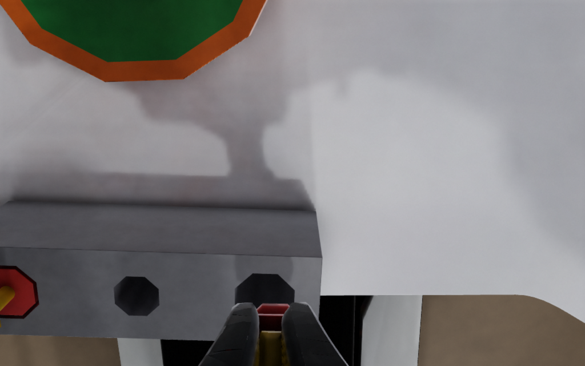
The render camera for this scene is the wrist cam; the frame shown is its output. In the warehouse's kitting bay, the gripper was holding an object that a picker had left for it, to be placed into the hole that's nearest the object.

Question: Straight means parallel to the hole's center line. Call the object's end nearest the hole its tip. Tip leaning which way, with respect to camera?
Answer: Away from the camera.
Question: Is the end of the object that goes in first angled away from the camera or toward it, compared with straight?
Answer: away
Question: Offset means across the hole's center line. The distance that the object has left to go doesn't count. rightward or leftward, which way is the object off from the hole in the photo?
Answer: rightward
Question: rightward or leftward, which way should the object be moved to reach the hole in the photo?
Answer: leftward
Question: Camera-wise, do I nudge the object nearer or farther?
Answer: farther
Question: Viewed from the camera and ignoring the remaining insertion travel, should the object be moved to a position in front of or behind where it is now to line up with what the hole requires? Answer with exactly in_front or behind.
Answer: behind
